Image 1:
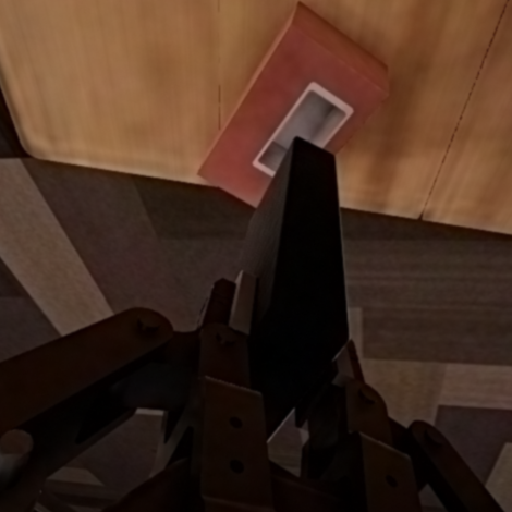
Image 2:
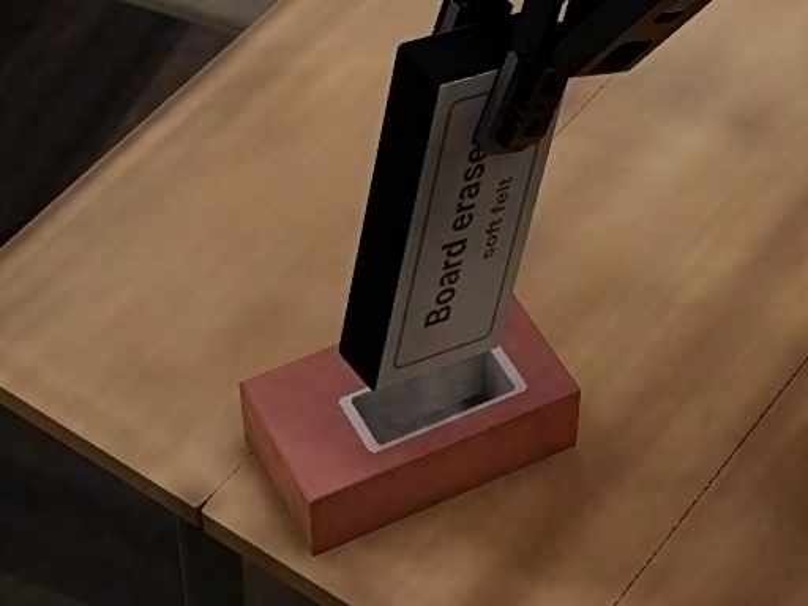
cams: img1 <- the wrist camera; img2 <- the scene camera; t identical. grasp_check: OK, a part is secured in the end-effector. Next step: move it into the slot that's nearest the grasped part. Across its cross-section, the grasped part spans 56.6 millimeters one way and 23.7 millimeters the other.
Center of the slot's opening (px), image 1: (299, 138)
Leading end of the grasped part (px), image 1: (291, 189)
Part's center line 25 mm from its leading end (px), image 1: (288, 211)
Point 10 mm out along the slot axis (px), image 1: (297, 148)
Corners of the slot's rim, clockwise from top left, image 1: (310, 88), (347, 113), (290, 181), (257, 161)
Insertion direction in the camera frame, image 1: [0.14, -0.69, 0.71]
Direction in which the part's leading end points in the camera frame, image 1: [0.07, -0.52, 0.85]
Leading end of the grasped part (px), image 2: (419, 350)
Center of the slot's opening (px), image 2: (433, 394)
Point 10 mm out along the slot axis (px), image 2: (433, 377)
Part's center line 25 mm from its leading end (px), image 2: (430, 298)
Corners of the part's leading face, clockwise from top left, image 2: (336, 352), (463, 309), (500, 349), (372, 394)
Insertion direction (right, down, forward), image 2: [0.01, 0.64, 0.77]
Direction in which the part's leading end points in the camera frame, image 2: [-0.16, 0.74, 0.65]
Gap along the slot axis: 35.6 mm
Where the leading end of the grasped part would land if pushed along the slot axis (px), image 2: (419, 410)
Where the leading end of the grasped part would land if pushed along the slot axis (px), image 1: (298, 152)

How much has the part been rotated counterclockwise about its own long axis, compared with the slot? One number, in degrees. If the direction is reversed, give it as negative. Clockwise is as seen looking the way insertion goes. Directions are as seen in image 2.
+7

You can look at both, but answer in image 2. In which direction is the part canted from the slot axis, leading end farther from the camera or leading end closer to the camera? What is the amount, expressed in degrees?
9 deg closer

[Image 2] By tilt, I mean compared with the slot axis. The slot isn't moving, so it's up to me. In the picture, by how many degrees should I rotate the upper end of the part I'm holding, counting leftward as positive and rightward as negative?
10°

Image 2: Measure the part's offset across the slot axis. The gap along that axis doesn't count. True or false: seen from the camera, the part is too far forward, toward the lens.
True

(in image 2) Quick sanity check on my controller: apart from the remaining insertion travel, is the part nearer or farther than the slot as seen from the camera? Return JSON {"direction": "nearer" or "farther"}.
{"direction": "nearer"}

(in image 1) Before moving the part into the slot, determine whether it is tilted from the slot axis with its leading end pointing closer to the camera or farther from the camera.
Farther
